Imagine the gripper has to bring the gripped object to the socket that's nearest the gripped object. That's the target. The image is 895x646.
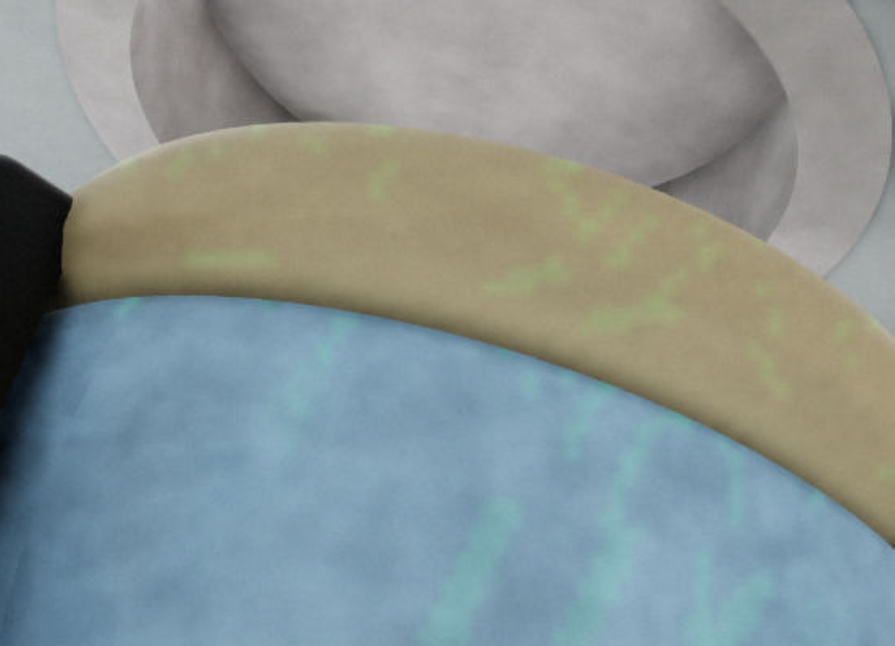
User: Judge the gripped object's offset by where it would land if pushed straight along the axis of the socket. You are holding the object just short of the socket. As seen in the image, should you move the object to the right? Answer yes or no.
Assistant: No
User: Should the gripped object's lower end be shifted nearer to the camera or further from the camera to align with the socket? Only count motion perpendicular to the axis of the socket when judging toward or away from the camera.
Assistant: further
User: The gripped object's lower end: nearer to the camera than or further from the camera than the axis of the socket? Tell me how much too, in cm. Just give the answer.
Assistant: nearer, 1.8 cm
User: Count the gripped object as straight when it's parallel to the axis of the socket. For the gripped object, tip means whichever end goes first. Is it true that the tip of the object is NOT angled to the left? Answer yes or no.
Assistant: yes
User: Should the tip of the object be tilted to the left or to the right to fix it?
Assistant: The tip should be tilted to the left.
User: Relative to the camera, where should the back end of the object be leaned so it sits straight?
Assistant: Away from the camera
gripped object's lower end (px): (464, 435)
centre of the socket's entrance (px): (446, 156)
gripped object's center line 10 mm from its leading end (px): (426, 565)
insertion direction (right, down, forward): [0.25, -0.86, 0.45]
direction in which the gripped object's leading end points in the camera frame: [0.29, -0.80, 0.53]
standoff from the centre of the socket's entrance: 3.6 cm
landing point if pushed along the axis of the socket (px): (552, 54)
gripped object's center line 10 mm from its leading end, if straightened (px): (433, 572)
